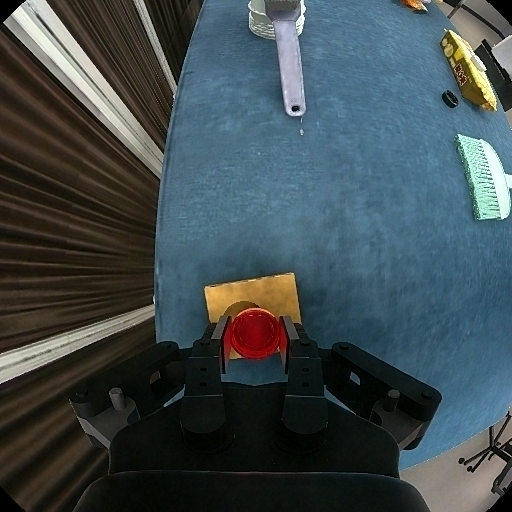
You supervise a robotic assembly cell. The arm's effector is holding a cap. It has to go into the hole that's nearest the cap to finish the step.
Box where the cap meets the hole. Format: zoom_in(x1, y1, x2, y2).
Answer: zoom_in(200, 260, 300, 360)
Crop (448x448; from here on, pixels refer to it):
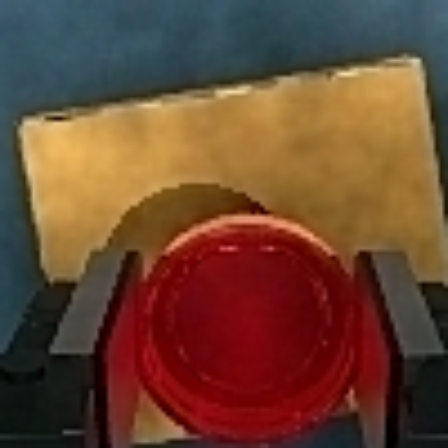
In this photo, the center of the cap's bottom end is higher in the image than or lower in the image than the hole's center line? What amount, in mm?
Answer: 2.3 mm higher
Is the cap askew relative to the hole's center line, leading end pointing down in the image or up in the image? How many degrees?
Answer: 0 degrees
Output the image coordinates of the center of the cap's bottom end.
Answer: (247, 316)
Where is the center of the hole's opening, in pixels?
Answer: (199, 282)
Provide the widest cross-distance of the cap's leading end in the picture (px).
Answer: 214
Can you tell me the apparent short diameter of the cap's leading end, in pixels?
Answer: 202
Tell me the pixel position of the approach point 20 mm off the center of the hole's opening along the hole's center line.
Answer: (193, 312)
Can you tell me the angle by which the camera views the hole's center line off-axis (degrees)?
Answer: 14
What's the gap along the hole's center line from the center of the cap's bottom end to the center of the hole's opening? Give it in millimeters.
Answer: Can't tell exactly from nearly end-on: probably 26 to 46 mm. A side view would settle it.
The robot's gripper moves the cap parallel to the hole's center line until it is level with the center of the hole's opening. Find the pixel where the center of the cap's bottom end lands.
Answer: (247, 270)
